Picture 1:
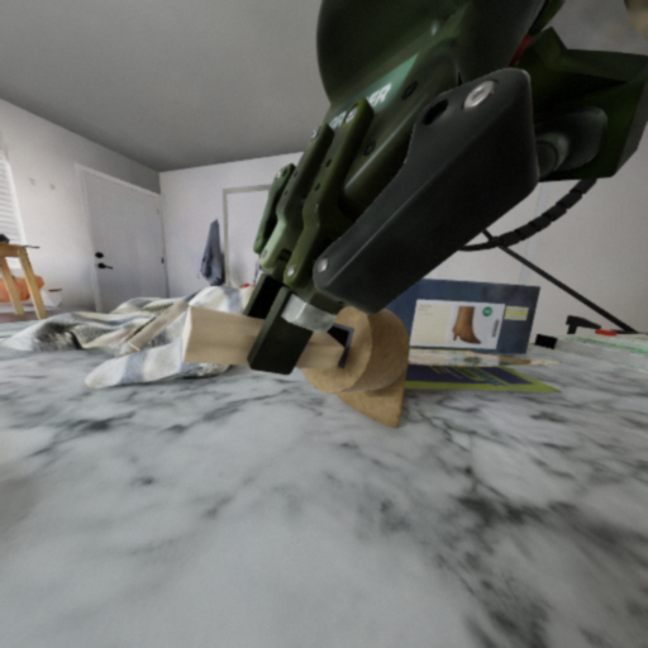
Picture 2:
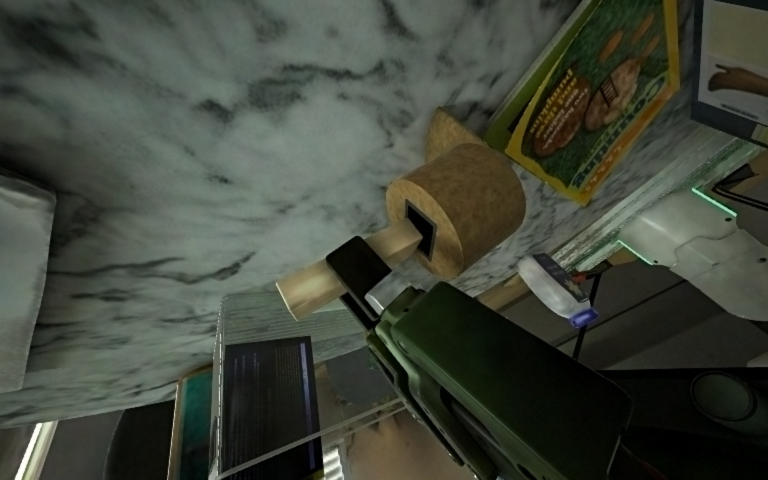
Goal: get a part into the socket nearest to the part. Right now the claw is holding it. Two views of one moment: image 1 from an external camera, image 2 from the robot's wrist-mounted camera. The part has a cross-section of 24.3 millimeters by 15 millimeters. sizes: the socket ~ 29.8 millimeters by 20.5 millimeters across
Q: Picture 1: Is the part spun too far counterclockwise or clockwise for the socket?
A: Clockwise
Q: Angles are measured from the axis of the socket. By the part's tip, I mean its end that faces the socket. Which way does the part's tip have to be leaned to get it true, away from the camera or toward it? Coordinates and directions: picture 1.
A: Away
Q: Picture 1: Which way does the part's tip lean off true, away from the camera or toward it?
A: Toward
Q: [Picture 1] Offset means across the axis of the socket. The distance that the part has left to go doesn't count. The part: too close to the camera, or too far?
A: Too close
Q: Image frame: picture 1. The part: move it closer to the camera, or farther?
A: Farther
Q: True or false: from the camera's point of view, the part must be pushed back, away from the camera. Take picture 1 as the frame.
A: True
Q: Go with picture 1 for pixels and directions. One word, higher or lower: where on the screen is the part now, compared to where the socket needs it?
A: lower
